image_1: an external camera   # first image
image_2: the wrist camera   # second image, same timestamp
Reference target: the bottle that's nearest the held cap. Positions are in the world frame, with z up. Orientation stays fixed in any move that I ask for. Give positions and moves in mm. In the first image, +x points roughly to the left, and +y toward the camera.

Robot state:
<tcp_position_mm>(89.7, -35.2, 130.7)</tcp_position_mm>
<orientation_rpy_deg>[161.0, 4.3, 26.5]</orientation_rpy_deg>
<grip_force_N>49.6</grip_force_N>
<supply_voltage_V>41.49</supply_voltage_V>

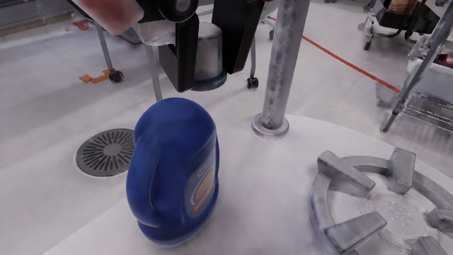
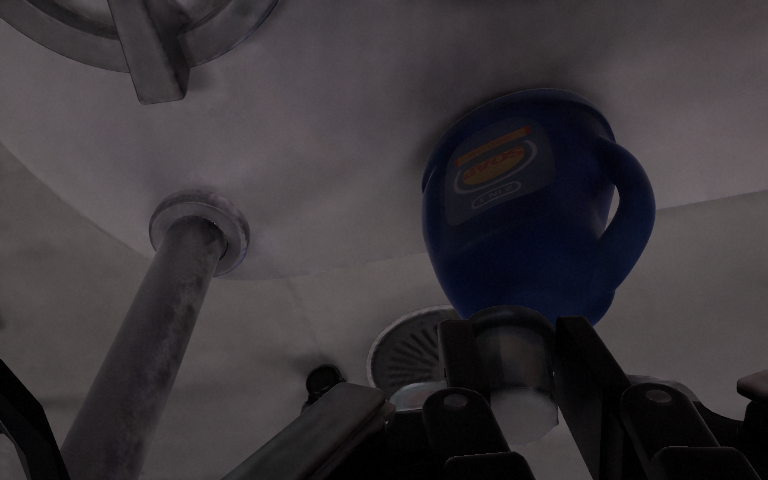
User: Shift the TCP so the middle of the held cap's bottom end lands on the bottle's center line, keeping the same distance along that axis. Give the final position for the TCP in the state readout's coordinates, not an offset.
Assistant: (105.5, -40.8, 130.7)
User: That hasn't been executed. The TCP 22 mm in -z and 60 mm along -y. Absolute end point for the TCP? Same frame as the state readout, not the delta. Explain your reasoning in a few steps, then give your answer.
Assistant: Now at (89.7, -35.2, 130.7)
Move by (0.0, -60.0, -22.0)
x: 89.7 + 0.0 = 89.7
y: -35.2 - 60.0 = -95.2
z: 130.7 - 22.0 = 108.7
So: (89.7, -95.2, 108.7)
